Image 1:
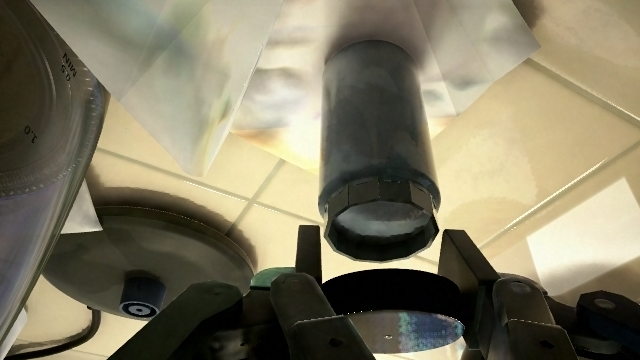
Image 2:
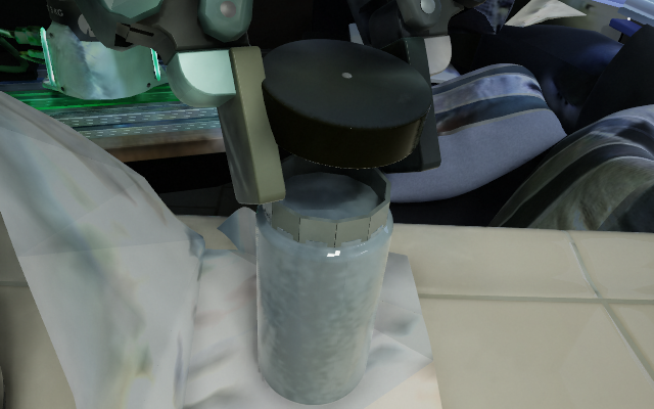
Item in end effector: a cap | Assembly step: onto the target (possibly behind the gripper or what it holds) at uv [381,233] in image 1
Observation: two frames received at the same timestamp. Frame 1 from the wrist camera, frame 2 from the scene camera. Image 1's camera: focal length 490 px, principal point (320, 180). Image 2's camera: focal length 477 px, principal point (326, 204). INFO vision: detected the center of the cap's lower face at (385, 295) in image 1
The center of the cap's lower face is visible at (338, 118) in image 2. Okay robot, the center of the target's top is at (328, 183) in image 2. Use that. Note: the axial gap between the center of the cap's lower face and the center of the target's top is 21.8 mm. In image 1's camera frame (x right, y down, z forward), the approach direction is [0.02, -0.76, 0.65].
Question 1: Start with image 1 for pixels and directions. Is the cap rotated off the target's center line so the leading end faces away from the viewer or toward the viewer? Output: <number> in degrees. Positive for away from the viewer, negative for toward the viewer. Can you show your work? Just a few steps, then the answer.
If it were straight, the cap would be seen about 63° from end-on
It's seen about 70° from end-on
Its rear end leans 70 - 63 = 7° away from the viewer, so its leading end points toward the viewer
=> -7
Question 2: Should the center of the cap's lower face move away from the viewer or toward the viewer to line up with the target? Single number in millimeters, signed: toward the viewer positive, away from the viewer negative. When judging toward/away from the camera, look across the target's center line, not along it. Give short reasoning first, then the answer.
Image 1: leading end at (385, 295), target at (381, 233)
Image 2: leading end at (338, 118), target at (328, 183)
Let g be the gap along the axis, d the offset away from image 1's camera, and s the offset to the right in image 1
s ≈ 0.1 mm
In image 1 it looks 19.1 mm out along the axis: 0.83 g + 0.56 d = 19.1
In image 2 it looks 17.5 mm out along the axis: 0.84 g - 0.41 d + 0.36 s = 17.5
Solving: g = 21.7 mm, d = 1.9 mm
=> +1.9
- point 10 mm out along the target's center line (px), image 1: (383, 259)
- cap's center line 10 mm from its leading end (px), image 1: (387, 328)
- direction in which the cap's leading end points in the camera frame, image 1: [0.02, -0.84, 0.54]
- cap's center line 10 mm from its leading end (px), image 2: (345, 84)
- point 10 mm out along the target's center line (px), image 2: (330, 153)
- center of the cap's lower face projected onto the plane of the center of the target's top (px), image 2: (332, 186)
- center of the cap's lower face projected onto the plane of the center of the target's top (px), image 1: (381, 236)
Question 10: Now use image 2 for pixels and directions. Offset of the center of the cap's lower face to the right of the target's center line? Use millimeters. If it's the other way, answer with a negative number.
+1.3
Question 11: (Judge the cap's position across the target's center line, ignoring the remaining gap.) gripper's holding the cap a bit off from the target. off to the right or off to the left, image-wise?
to the right
